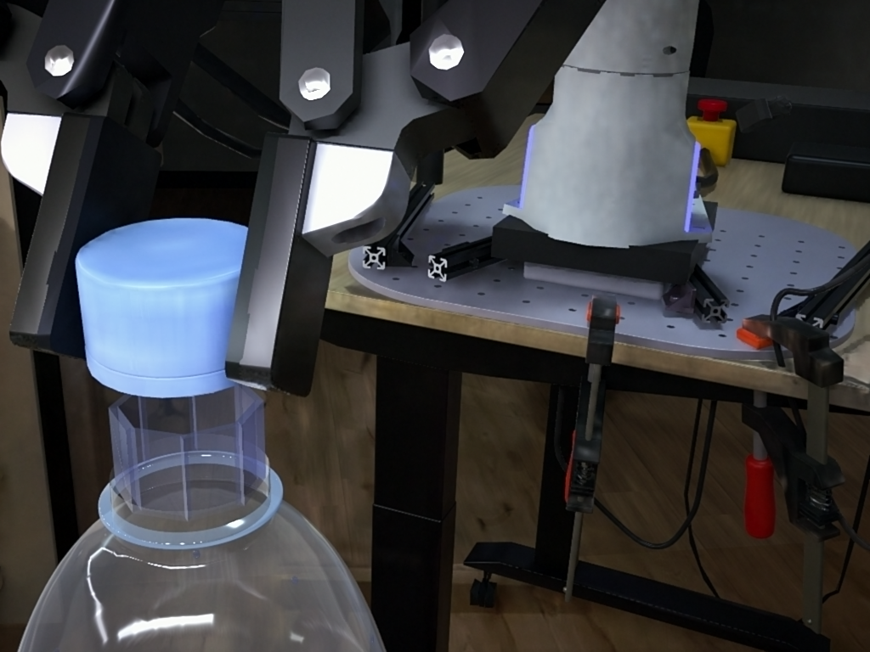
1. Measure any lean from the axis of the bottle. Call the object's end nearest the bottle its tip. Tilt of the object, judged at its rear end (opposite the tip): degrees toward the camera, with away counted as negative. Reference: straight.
5°

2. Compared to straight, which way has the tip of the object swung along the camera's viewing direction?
Away from the camera

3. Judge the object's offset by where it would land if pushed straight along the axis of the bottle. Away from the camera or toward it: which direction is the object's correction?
Toward the camera.

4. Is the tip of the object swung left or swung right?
It's swung right.
